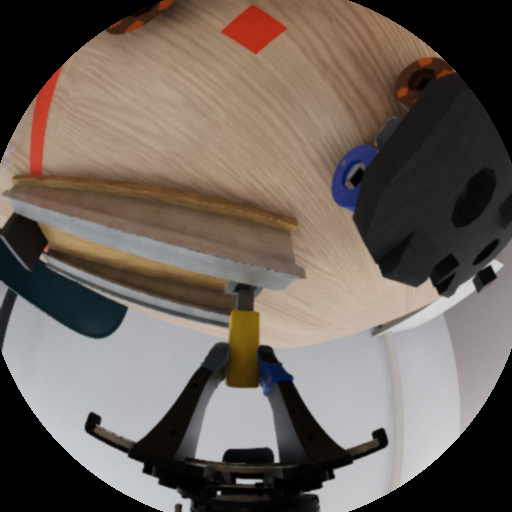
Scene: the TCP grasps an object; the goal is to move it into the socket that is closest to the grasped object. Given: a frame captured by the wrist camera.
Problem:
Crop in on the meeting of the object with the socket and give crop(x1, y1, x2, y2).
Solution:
crop(190, 240, 290, 340)
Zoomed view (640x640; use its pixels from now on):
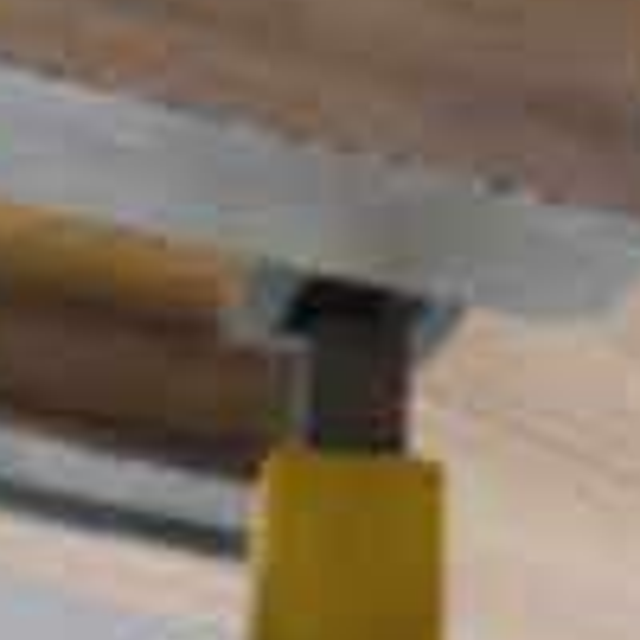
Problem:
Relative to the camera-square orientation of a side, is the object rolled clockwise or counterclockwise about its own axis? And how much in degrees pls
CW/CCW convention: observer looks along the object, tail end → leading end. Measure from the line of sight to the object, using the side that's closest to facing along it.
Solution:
Unclear from this view: somewhere between 12° clockwise and 19° counterclockwise. I'd look again from closer, or from another side.
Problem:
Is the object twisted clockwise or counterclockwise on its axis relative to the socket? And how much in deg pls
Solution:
Unclear from this view: probably between 0° and 31° counterclockwise. I'd look again from closer, or from another side.
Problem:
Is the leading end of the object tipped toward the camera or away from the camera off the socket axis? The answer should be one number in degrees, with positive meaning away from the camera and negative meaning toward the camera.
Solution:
0
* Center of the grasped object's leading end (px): [353, 336]
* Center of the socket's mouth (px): [350, 313]
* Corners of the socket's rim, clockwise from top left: [306, 275], [428, 295], [390, 346], [278, 329]
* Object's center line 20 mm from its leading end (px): [345, 489]
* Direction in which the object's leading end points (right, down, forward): [0.02, -0.79, 0.61]
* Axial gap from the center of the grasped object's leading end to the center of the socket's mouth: 3.1 mm
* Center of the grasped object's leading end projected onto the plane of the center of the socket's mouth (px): [354, 314]
